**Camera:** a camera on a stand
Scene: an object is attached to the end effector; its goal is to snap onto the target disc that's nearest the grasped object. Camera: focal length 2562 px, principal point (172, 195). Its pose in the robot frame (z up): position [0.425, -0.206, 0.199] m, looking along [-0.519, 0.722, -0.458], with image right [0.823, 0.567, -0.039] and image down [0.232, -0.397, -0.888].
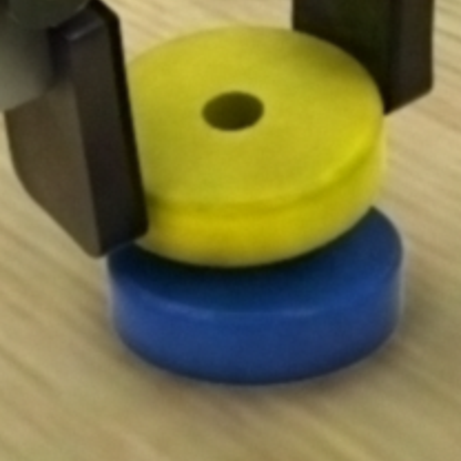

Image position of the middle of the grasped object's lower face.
(240, 174)
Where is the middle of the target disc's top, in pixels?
(254, 242)
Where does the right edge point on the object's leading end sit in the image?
(385, 164)
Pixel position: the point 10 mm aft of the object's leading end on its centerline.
(234, 112)
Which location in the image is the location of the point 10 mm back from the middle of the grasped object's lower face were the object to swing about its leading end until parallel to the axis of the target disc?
(238, 102)
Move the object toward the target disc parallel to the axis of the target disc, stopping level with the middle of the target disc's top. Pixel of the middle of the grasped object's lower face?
(241, 221)
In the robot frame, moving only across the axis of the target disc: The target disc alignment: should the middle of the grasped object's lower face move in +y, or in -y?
-y
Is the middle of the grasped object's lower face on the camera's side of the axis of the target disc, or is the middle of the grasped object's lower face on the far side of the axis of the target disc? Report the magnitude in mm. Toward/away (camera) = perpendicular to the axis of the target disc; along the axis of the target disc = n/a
far side, 5.7 mm
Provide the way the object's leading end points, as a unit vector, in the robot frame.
[-0.08, 0.21, -0.97]
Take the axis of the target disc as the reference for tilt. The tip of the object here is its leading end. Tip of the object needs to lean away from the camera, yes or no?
No
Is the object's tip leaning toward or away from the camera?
It's leaning away from the camera.
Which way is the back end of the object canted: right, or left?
It's canted left.
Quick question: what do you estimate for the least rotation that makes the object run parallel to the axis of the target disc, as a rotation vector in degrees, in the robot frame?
[-12, -5, 0]
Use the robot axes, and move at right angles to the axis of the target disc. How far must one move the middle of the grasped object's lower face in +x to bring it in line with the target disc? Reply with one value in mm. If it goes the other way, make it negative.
4.4
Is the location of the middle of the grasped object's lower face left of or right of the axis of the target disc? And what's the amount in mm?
left, 1.5 mm
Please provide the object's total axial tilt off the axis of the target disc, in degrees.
13°
